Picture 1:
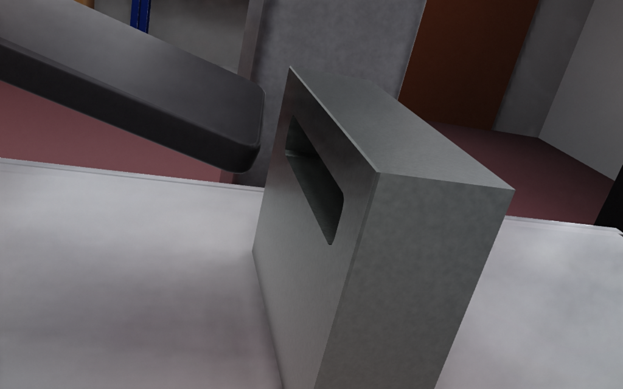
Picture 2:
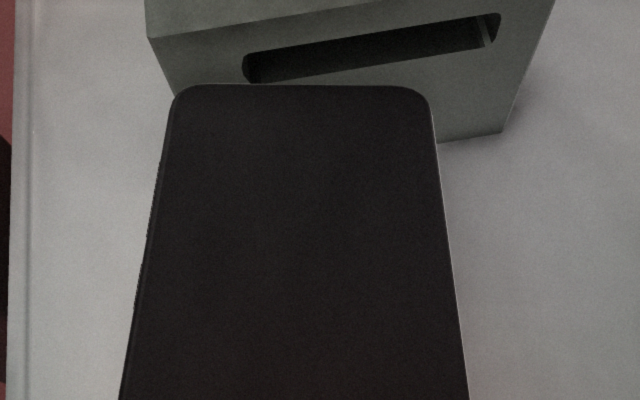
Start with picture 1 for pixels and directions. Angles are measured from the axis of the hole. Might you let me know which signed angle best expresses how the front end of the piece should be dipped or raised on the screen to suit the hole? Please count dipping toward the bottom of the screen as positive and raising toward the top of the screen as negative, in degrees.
-15°
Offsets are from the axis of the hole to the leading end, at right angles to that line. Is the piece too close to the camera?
No.
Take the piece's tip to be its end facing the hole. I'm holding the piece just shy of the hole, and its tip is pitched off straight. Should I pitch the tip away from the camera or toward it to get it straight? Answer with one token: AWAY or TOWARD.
AWAY
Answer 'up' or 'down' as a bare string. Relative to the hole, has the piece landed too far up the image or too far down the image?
up
